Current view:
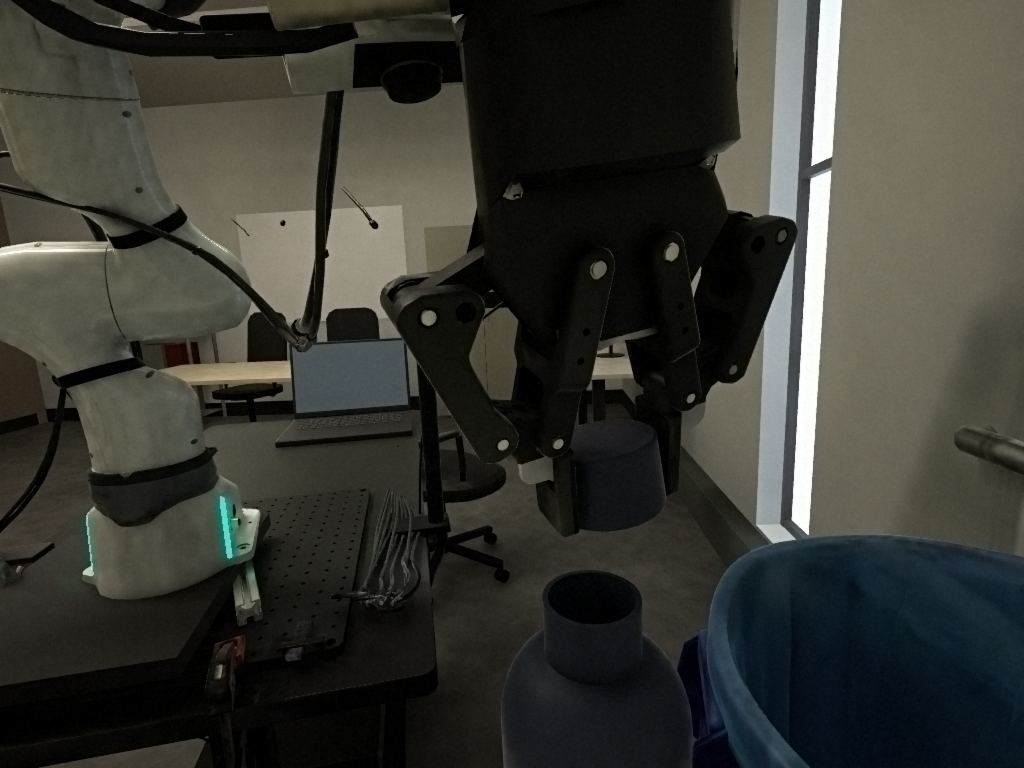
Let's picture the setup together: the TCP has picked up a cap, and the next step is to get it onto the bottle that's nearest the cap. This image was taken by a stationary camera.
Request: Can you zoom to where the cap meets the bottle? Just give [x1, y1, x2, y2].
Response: [460, 390, 740, 670]
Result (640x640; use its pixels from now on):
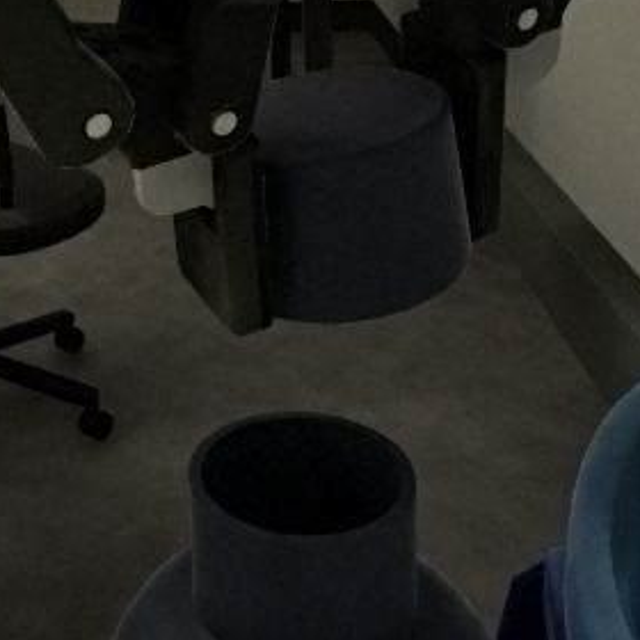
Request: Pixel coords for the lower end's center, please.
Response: (346, 260)
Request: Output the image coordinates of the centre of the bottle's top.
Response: (300, 471)
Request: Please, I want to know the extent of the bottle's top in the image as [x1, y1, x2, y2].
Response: [188, 411, 416, 544]
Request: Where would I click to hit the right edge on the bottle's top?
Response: (416, 477)
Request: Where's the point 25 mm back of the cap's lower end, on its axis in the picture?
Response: (323, 127)
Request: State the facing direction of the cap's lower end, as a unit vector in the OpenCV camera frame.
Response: [0.21, 0.95, 0.23]
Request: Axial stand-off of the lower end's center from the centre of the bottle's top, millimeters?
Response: 27.4 mm
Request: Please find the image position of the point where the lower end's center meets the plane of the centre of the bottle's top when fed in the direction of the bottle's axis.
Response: (348, 405)
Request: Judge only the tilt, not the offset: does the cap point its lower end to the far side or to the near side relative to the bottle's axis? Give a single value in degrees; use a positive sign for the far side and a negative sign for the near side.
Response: 4.7
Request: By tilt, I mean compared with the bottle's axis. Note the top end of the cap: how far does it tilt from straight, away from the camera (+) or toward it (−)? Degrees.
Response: -4.7°
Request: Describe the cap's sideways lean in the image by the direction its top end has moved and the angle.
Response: Left, 8.6°
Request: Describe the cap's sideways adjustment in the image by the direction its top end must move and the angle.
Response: Right, 8.6°
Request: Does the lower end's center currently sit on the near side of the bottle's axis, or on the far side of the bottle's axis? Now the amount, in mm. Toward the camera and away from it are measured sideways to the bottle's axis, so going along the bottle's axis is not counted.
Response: Far side, 20.7 mm
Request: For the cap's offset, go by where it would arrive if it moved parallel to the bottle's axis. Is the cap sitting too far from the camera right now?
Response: Yes
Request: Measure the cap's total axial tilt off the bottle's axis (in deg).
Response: 9.8°
